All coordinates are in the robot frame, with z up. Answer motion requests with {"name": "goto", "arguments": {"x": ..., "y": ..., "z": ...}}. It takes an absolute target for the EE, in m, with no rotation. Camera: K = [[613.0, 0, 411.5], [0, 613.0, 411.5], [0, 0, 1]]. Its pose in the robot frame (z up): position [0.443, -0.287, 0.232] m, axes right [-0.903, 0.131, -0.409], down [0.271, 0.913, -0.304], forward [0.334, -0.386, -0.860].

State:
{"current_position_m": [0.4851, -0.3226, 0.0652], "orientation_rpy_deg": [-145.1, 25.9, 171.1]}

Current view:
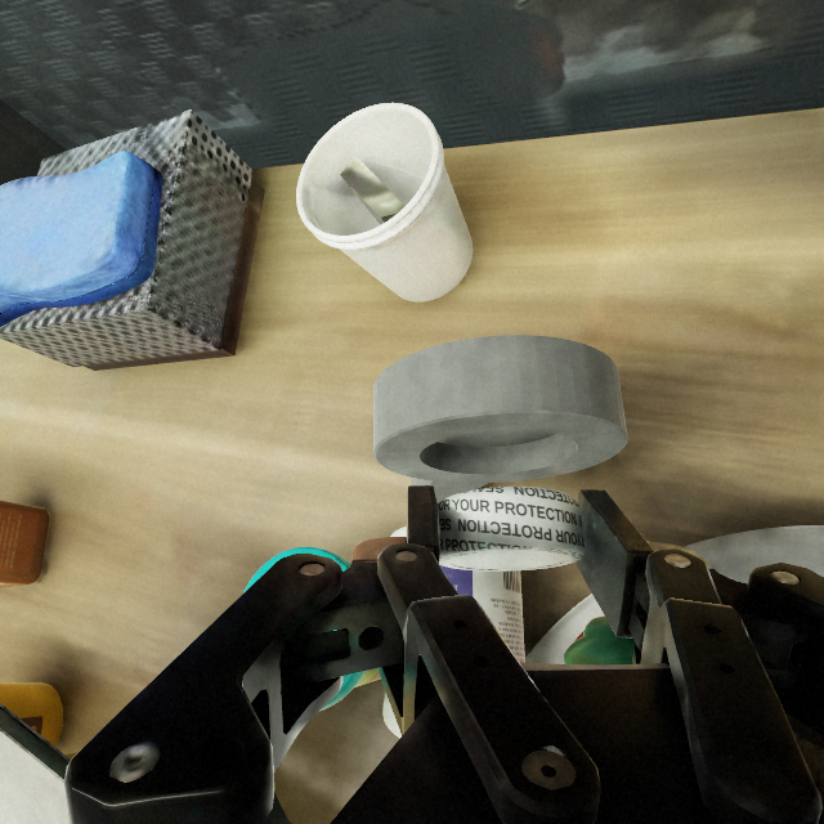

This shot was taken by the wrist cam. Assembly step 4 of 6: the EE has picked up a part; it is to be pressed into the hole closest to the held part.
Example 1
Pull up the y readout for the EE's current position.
-0.3226 m

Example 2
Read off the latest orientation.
[-145.1, 25.9, 171.1]
